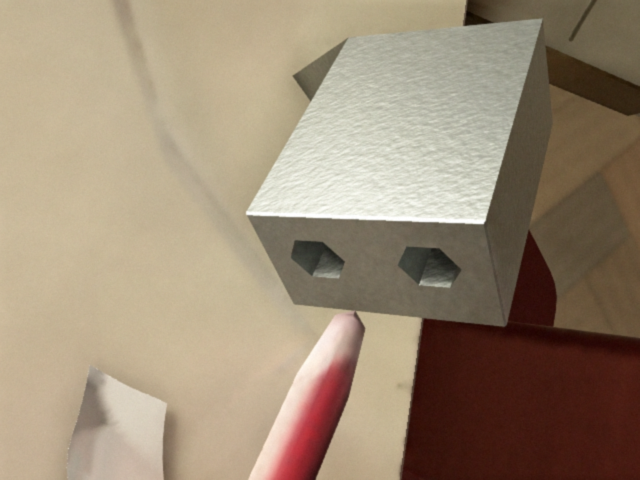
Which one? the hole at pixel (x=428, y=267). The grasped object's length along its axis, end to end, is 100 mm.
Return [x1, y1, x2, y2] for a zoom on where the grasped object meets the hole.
[160, 90, 550, 480]
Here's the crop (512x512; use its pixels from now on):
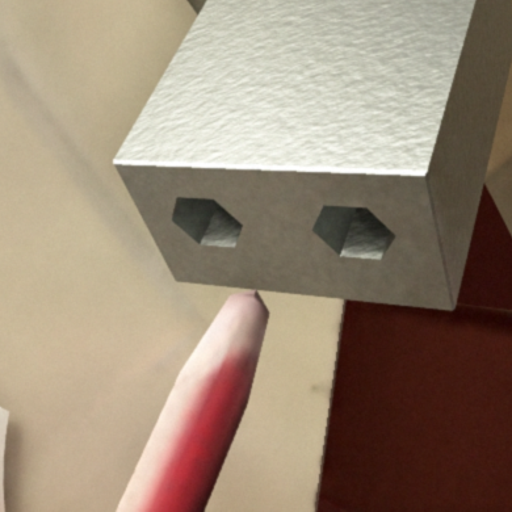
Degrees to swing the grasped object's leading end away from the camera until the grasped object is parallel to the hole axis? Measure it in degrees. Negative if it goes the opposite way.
3.5
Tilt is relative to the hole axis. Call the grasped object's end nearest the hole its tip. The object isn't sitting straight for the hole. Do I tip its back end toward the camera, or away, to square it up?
Toward
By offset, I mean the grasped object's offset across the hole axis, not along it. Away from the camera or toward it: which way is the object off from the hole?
away
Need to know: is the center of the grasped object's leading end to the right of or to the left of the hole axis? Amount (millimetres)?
8.8 mm left
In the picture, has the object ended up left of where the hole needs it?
Yes
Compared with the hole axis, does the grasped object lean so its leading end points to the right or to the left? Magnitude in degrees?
1.5 degrees right
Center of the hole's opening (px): (352, 232)
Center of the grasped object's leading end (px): (256, 289)
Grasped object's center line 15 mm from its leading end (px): (210, 395)
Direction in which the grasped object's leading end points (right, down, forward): [0.38, -0.75, 0.54]
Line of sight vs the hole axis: 52.3 degrees
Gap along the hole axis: 10.5 mm
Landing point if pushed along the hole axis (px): (281, 225)
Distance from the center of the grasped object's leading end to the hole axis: 9.5 mm
